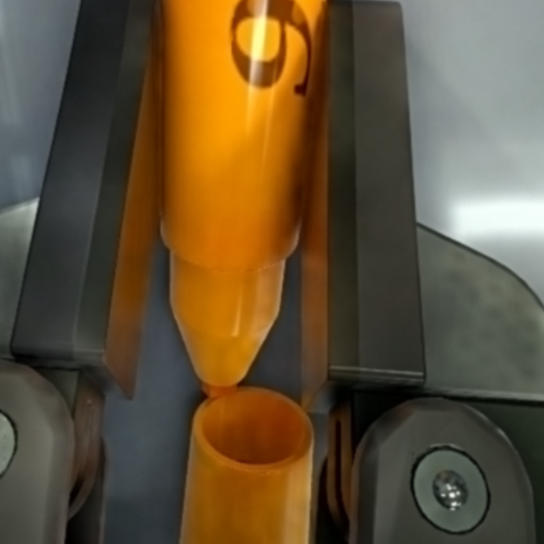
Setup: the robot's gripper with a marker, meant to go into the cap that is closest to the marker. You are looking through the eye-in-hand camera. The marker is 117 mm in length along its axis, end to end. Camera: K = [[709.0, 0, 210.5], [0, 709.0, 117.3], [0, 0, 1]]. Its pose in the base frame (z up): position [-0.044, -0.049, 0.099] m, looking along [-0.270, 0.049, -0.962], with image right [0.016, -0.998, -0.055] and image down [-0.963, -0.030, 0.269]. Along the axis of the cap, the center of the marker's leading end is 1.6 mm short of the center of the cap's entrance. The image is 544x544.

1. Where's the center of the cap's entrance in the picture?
[252, 425]
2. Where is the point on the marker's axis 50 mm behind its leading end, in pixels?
[245, 43]
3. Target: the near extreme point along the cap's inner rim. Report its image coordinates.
[251, 464]
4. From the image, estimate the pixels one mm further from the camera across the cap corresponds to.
5.3
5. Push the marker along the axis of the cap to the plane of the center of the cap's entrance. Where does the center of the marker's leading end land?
[221, 405]
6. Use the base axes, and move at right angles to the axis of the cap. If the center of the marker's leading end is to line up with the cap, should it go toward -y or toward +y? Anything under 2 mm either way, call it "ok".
-y
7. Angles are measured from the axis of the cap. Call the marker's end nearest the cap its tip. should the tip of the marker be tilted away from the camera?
no
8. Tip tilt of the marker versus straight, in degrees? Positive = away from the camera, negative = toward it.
+5°
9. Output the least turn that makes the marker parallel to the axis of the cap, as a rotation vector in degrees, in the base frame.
[0, 5, 0]
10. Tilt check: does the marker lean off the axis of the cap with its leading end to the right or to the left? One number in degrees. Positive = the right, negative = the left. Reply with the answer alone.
0
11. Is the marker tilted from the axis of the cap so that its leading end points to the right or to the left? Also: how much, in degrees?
0 degrees
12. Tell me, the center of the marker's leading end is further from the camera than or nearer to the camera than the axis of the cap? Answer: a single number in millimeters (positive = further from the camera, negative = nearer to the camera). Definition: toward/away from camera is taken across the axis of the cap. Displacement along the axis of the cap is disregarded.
3.3
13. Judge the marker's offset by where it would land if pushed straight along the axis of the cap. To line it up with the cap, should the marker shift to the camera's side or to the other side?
the camera's side
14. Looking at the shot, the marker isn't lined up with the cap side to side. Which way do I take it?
Right
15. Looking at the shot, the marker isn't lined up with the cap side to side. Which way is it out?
Left
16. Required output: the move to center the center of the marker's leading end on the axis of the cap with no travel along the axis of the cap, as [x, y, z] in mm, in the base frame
[-0.2, -4.3, 3.4]
